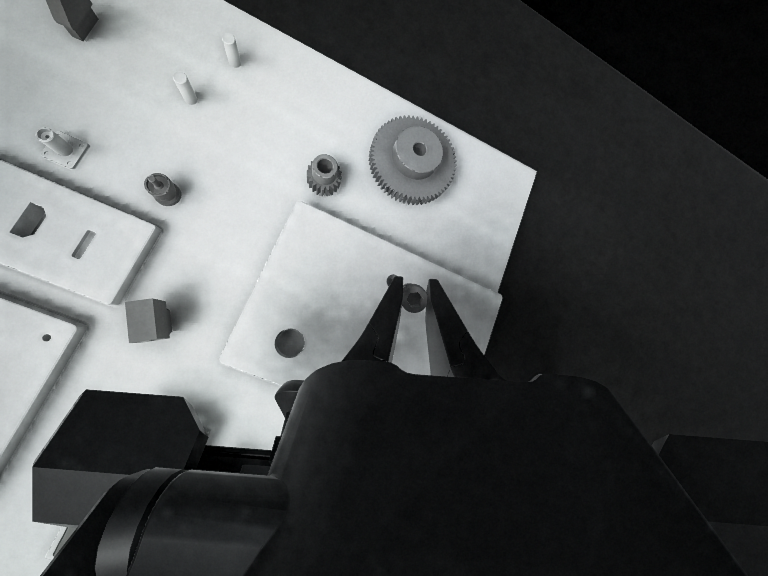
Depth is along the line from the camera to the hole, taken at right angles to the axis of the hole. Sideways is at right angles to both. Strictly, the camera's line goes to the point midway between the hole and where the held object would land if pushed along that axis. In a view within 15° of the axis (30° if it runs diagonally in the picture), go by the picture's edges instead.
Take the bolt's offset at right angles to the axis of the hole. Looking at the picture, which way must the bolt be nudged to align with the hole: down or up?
Up
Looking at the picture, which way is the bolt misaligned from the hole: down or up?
Down
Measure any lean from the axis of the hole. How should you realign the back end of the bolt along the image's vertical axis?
Tilt it up
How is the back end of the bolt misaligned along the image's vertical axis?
Tilted down
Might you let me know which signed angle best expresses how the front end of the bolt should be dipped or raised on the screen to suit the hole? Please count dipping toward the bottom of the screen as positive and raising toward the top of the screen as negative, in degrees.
+9°
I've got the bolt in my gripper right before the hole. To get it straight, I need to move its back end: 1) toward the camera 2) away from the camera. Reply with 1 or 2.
2
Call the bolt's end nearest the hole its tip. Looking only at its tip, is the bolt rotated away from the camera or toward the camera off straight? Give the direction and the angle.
Away from the camera, 18°
